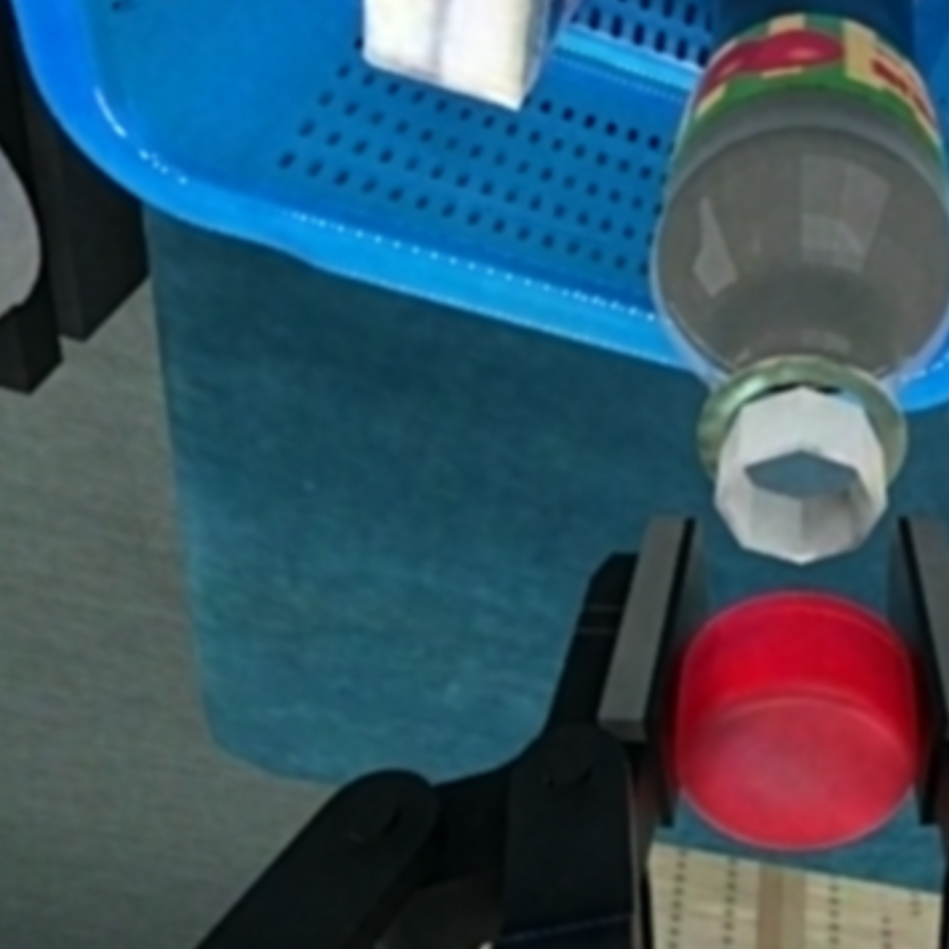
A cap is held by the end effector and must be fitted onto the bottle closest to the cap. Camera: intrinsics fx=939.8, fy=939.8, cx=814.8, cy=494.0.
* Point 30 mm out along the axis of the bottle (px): (796, 674)

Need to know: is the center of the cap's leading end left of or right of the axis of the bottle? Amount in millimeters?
Right, 0.1 mm
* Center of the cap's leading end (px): (797, 684)

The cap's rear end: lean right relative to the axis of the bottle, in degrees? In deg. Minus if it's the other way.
0.8
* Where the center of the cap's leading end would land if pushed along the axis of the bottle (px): (800, 538)
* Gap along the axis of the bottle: 26.6 mm
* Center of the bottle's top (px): (800, 505)

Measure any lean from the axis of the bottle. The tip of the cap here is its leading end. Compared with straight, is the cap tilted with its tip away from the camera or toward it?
It's tilted with its tip away from the camera.

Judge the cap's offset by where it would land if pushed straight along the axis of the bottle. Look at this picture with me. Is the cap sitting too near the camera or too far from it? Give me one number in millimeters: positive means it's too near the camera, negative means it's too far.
-7.1 mm

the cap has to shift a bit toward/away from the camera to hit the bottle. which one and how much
toward, 7.1 mm
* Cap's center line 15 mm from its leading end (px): (796, 770)
